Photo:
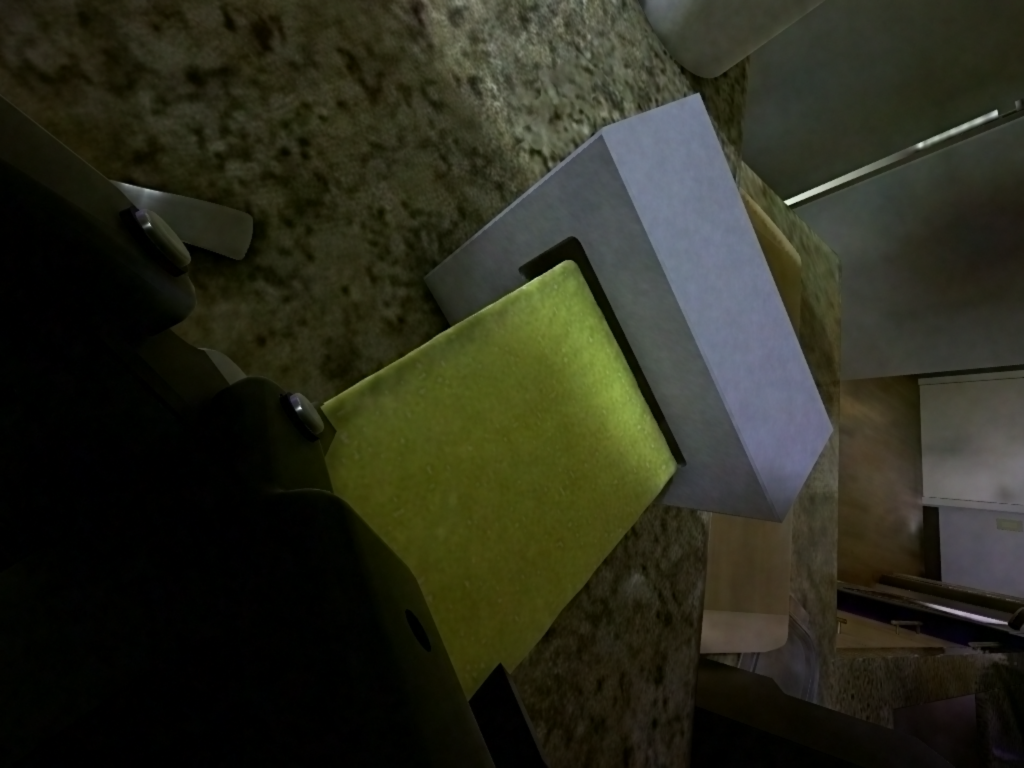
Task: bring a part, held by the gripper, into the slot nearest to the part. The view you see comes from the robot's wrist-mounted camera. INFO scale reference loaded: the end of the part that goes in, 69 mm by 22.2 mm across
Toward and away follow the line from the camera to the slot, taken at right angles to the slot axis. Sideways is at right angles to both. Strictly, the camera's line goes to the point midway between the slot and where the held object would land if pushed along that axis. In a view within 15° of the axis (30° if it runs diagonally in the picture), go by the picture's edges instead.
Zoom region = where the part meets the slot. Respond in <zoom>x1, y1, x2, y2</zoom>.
<zoom>350, 90, 830, 570</zoom>
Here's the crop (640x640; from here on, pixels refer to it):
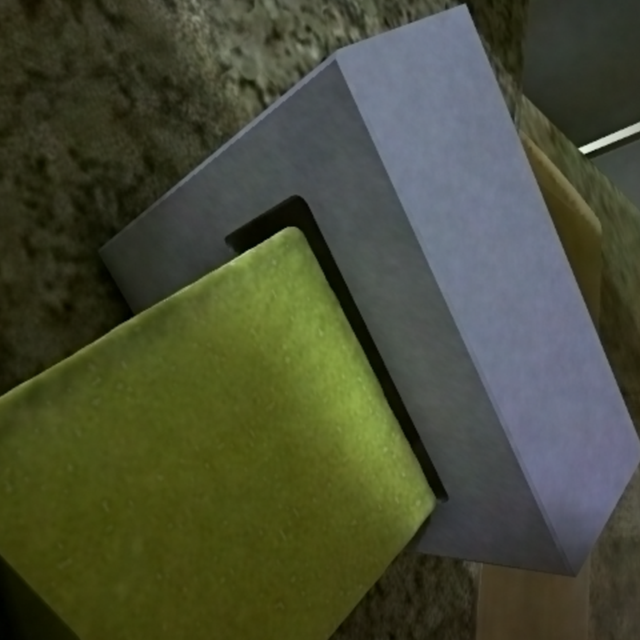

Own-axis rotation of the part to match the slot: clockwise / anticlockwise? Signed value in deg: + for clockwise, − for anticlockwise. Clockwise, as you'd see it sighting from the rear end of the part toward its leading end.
1

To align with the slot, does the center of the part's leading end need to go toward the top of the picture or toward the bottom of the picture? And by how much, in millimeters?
Up, 2.2 mm

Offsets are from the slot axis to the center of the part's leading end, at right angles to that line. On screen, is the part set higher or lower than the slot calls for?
lower

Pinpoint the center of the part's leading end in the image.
x=340, y=375

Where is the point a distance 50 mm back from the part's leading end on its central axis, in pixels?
x=179, y=514

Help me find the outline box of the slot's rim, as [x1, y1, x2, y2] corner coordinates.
[222, 190, 454, 504]

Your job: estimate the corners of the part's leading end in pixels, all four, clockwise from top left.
x=239, y=255, x=301, y=220, x=445, y=500, x=370, y=496

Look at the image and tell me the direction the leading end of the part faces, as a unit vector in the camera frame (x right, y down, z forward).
[0.69, -0.52, 0.51]

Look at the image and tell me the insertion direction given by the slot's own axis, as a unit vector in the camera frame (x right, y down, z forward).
[0.69, -0.51, 0.51]

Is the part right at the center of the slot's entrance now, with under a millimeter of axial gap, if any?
Yes

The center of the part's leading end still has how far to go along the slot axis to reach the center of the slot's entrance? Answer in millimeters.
0.3 mm

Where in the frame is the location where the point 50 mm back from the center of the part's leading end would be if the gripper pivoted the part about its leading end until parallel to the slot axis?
x=179, y=513

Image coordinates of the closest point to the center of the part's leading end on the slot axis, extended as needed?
x=334, y=367

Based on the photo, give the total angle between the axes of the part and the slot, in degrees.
0°
